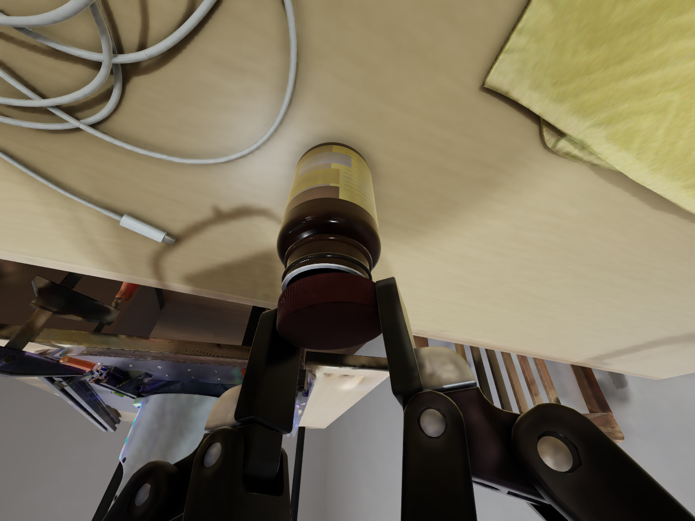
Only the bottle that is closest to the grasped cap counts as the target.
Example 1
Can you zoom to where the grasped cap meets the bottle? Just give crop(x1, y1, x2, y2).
crop(220, 200, 420, 400)
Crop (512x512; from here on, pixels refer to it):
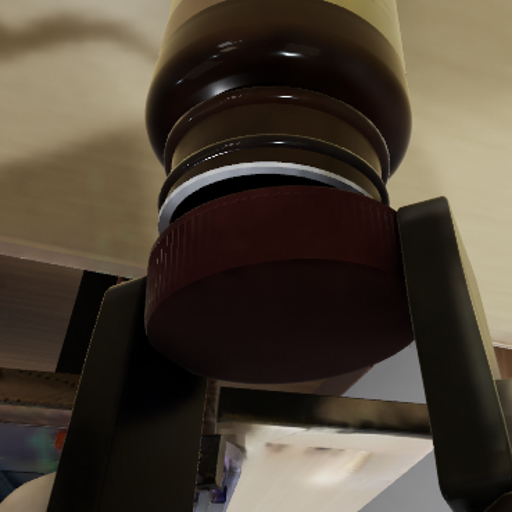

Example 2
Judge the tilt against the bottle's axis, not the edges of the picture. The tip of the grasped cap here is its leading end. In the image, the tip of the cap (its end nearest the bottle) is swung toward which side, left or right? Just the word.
left

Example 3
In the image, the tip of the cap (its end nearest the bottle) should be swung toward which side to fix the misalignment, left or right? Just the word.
right

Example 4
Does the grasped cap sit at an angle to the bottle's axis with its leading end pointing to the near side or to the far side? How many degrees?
0°

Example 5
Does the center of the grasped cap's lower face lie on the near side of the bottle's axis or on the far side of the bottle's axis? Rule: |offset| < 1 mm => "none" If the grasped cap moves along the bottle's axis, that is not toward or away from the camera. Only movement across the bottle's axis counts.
far side
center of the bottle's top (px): [274, 239]
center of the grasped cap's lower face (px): [287, 267]
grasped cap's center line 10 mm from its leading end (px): [290, 328]
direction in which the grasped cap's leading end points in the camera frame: [-0.09, -0.76, 0.65]
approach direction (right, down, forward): [-0.01, -0.75, 0.66]
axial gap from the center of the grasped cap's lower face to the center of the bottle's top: 3.1 mm
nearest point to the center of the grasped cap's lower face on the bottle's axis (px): [273, 256]
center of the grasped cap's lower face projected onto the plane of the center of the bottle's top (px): [287, 249]
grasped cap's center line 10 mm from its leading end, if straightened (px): [284, 328]
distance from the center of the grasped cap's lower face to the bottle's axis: 3.6 mm
